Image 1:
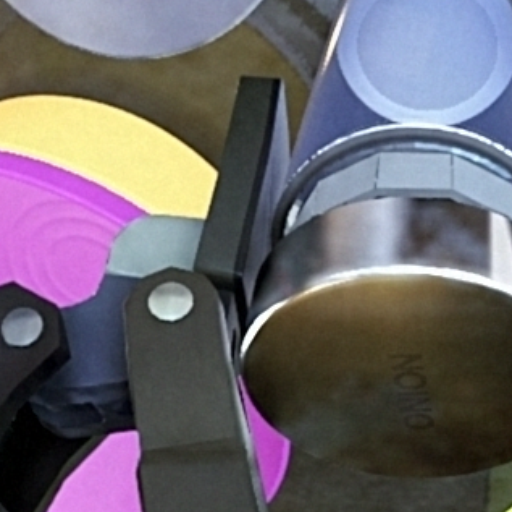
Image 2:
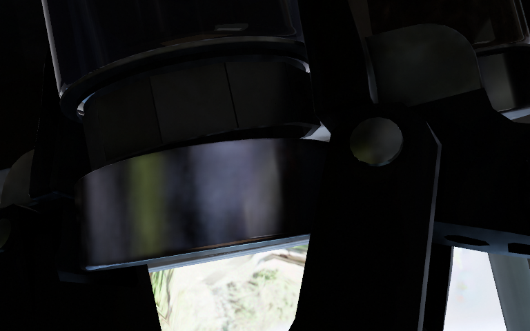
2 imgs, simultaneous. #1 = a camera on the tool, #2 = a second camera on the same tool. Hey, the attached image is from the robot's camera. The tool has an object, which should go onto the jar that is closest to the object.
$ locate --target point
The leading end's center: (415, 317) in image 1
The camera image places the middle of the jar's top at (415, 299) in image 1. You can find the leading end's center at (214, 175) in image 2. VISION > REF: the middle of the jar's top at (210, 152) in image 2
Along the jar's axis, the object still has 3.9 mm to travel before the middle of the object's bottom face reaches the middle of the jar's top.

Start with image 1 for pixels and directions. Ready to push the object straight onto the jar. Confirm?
Not yet. Swing the object's tail end 7° to the near side, pivoting on its leading end. Then slide it straight on.
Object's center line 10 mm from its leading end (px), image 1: (413, 375)
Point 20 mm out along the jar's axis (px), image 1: (411, 403)
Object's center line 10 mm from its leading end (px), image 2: (222, 235)
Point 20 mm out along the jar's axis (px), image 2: (235, 270)
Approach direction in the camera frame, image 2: [-0.21, -0.97, 0.08]
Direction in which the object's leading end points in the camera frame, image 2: [-0.15, -0.97, 0.19]
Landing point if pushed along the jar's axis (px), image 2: (210, 152)
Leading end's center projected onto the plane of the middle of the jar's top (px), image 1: (416, 299)

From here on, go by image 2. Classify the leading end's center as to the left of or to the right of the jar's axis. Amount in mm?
0.1 mm left

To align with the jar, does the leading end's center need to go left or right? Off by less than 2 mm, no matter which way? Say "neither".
neither

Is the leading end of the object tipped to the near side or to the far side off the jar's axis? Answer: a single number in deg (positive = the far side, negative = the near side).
6

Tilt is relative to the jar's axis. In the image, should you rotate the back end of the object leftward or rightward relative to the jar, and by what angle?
Rightward, 4°
